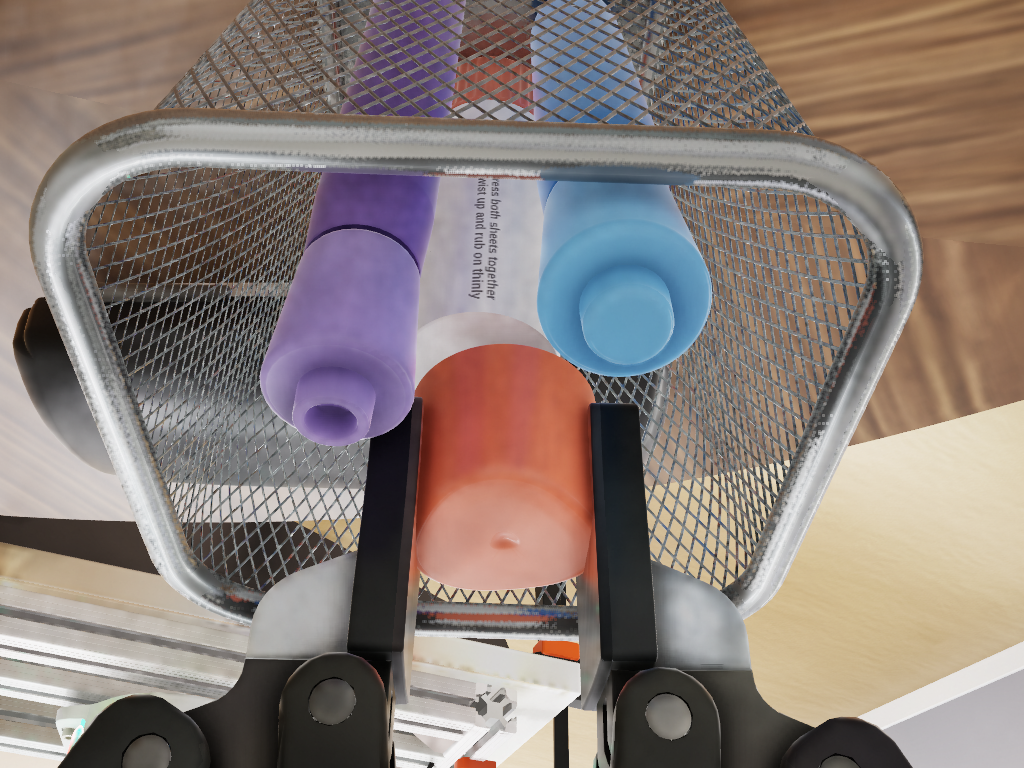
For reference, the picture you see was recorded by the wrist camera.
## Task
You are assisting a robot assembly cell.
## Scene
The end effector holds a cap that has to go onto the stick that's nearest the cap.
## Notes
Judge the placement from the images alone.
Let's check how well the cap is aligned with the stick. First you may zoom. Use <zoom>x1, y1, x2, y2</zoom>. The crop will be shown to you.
<zoom>280, 110, 720, 550</zoom>
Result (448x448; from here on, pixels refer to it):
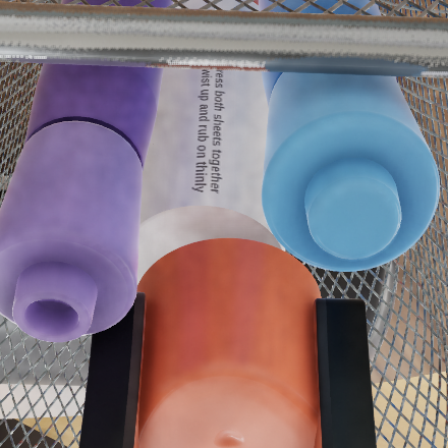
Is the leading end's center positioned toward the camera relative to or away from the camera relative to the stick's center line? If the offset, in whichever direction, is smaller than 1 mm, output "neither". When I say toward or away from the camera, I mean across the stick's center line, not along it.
Toward
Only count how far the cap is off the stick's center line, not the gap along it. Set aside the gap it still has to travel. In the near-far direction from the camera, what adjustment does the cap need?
Move it farther from the camera.
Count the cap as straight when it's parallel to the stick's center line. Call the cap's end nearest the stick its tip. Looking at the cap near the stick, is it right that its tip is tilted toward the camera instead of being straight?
No
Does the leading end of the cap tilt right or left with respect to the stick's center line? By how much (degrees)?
1.4° left
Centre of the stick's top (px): (202, 267)
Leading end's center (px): (227, 306)
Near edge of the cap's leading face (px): (231, 236)
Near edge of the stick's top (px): (204, 204)
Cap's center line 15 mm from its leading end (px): (228, 384)
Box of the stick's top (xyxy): [119, 205, 285, 322]
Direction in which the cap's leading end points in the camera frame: [-0.01, -0.70, 0.72]
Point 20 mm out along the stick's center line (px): (197, 365)
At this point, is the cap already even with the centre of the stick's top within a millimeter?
No
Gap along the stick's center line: 11 mm
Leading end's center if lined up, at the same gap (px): (200, 318)
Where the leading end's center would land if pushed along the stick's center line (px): (228, 255)
